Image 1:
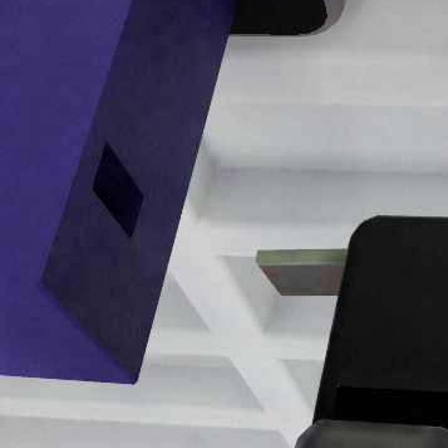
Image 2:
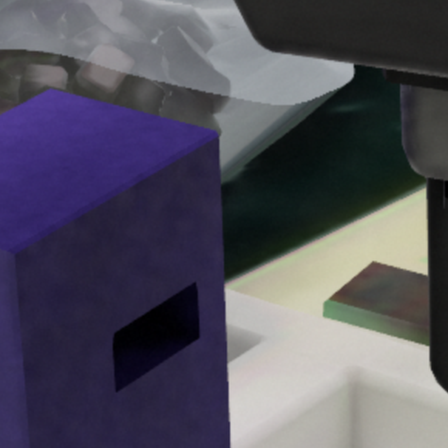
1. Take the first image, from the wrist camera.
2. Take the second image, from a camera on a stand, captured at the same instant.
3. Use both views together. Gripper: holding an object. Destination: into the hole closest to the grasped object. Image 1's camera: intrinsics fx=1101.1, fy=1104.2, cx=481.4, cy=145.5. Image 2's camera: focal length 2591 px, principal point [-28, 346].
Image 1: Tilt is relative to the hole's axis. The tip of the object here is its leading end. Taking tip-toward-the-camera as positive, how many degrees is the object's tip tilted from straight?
-4 degrees
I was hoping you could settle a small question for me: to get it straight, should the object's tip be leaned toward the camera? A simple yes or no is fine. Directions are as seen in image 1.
Yes
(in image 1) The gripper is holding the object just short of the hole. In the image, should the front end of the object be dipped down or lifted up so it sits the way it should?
up
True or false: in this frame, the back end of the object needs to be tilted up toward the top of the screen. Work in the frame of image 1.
False
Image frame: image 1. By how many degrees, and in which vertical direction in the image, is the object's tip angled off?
4° down
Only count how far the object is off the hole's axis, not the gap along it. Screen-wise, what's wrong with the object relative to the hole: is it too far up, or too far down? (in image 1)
It's too far down on the screen.
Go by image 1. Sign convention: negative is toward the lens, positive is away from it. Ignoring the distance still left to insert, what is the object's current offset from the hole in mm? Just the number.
-6.7
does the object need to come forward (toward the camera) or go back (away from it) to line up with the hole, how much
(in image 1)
back, 6.7 mm
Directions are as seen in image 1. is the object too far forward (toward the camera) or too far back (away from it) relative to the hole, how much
too far forward, 6.7 mm
